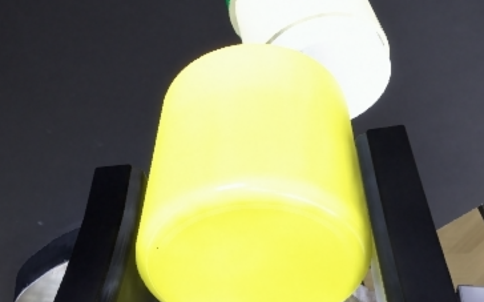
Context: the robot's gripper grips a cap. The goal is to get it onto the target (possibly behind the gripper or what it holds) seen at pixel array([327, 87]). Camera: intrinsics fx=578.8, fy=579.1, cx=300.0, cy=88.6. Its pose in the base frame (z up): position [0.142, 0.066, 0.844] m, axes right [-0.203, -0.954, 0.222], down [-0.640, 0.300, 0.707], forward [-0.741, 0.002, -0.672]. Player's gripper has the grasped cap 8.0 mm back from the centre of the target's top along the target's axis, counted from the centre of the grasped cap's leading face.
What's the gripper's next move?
Tilt the cap's tail end 8 degrees to the right and 10 degrees away from the viewer, pivoting on its leading end. Move the cap 13.7 mm to the right and 6.1 mm away from the viewer. Then guide it straight on.
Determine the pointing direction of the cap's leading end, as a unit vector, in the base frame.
[-0.18, -0.13, -0.98]
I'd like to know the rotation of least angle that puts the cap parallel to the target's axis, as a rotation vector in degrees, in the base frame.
[7, -10, 0]
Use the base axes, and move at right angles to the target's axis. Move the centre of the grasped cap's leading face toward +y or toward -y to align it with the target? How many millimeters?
-y, 13.5 mm
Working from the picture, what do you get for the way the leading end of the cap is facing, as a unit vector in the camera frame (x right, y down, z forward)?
[-0.06, -0.61, 0.79]
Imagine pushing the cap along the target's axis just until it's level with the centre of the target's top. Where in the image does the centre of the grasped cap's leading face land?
[248, 86]
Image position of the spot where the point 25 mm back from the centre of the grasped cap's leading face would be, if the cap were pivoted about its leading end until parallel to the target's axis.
[287, 254]
